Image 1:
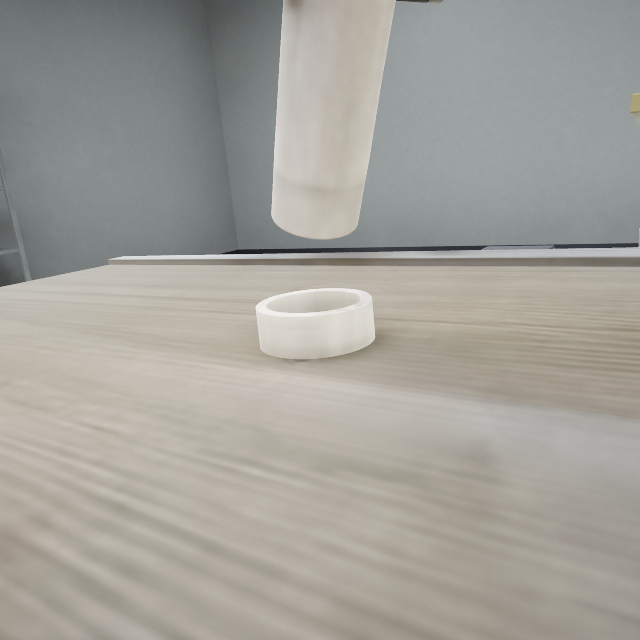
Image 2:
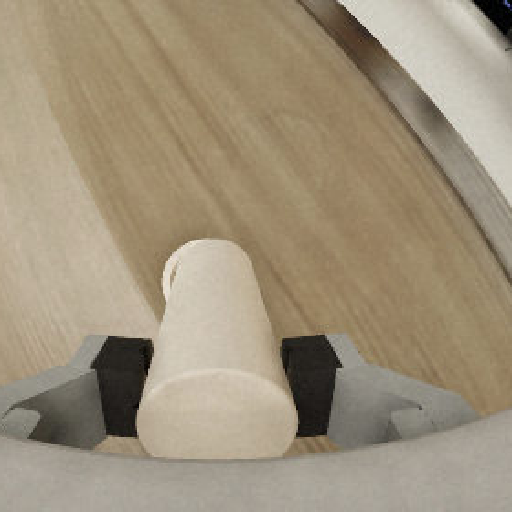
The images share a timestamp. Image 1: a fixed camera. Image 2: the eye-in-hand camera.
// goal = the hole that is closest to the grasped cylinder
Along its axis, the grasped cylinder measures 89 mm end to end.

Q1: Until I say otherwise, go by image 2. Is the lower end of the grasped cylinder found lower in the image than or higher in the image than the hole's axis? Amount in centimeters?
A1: Higher, 0.08 cm

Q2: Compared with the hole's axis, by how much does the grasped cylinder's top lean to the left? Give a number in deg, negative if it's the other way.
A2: 0

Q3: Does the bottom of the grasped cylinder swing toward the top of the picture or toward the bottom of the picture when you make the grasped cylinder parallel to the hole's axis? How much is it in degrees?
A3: Down, 25 degrees

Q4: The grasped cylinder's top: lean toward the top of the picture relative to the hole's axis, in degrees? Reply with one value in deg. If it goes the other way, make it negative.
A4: -25

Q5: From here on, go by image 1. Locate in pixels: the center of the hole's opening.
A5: [313, 301]

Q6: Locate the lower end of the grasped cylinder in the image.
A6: [314, 218]

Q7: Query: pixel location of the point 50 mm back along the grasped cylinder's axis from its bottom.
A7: [332, 55]

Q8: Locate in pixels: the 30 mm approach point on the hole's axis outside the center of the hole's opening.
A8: [305, 212]

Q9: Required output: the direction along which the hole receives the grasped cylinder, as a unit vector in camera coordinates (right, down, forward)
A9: [0.09, 0.96, 0.25]

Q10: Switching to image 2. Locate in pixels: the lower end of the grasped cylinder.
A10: [214, 274]

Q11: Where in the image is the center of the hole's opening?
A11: [206, 282]

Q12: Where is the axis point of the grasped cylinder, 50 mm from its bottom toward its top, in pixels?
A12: [214, 337]

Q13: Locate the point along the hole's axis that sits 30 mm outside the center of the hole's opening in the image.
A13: [204, 276]

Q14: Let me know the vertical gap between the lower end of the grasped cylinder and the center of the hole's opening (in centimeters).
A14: 2.76 cm

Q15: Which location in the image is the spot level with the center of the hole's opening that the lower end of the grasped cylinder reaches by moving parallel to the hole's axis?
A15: [214, 280]

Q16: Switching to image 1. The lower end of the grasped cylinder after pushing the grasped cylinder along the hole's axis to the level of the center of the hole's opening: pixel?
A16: [322, 299]
